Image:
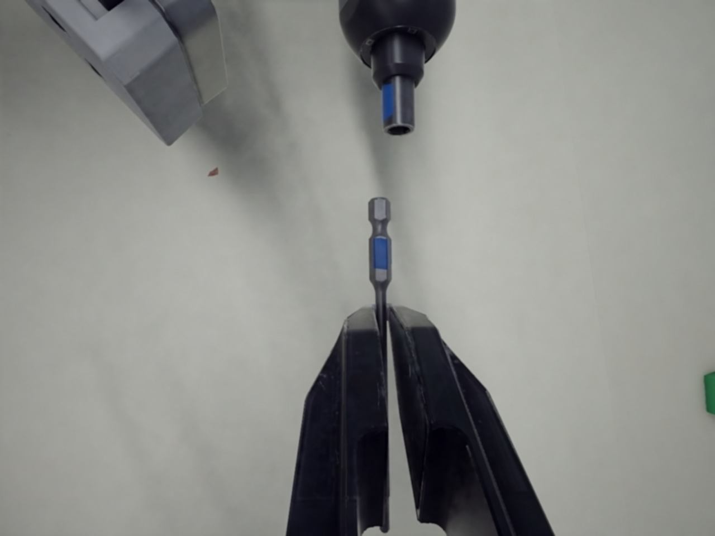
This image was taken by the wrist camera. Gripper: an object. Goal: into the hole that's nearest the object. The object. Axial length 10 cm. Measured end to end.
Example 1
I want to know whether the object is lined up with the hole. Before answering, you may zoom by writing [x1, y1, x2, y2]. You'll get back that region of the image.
[270, 80, 500, 310]
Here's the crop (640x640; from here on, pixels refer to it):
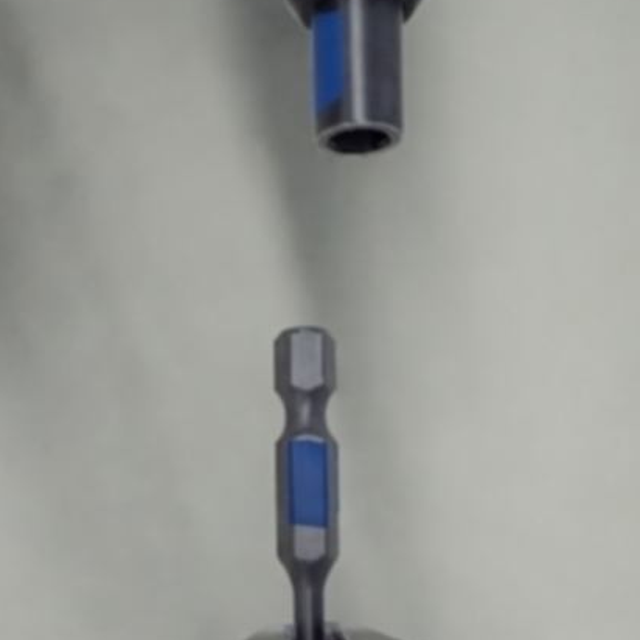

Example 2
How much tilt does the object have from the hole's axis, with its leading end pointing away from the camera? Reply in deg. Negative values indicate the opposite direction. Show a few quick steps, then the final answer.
If it were straight, the object would be seen about 80° from end-on
It's seen about 76° from end-on
Its tail end leans 80 - 76 = 4° nearer to the camera, so its leading end points further from the camera
Answer: 4

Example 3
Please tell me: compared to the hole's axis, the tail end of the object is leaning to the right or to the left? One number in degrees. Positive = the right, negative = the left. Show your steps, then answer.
Leading end at (304, 331)
30 mm back along its center line: (308, 596)
If it were straight, that would be at (308, 595)
The difference has a component of 0.7 px to the right
At about 8.87 px/mm, that's 0.7 / 8.87 = 0.1 mm
Its tail end leans asin(0.1 / 30) = 0° that way
Answer: 0

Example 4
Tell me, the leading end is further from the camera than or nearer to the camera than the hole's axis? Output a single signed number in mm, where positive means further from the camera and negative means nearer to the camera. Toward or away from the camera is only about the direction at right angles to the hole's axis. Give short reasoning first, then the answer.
Leading end at (304, 331), hole at (358, 141)
Gap along the axis ≈ 21.7 mm
Pushed straight in, it lands at (301, 139)
Its miss has a component of 5.7 px nearer to the camera
Scale that way ≈ 3.32 px/mm
Offset = 5.7 / 3.32 = 1.7 mm
Answer: -1.7

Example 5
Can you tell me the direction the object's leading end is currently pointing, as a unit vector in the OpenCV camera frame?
[-0.01, -1.00, 0.06]
